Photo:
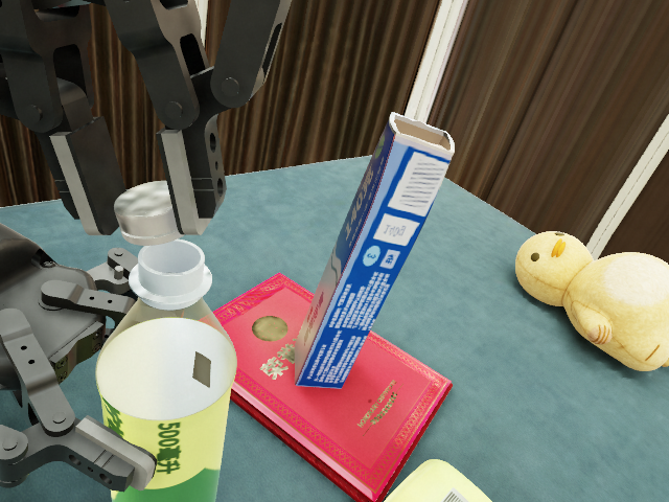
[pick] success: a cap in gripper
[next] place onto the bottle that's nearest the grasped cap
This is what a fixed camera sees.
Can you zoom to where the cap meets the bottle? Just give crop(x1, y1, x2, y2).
crop(50, 130, 220, 300)
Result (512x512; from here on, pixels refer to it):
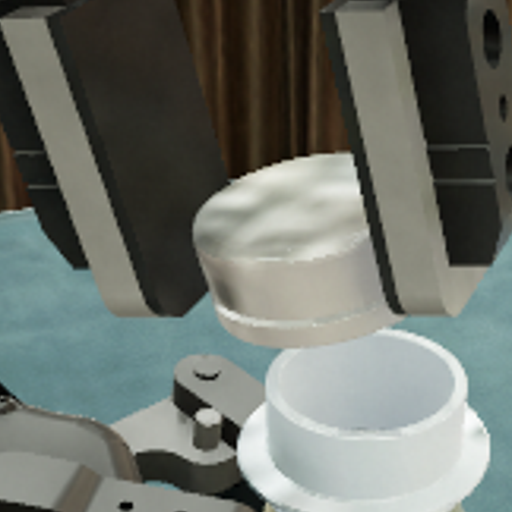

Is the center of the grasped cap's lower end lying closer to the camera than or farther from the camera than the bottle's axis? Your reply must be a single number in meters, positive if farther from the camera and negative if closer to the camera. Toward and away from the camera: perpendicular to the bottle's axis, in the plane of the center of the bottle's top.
0.0025
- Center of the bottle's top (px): [368, 378]
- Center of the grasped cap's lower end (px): [334, 286]
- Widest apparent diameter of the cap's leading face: 235 px
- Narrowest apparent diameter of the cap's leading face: 108 px
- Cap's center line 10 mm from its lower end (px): [313, 217]
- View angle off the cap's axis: 61.1 degrees
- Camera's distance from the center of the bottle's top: 19.5 cm
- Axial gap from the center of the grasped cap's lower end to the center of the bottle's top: 0.0126 m
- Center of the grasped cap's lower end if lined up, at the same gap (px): [371, 298]
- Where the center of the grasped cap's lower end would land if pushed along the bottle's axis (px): [333, 366]
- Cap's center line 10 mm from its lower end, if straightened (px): [335, 218]
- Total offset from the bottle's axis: 0.0050 m
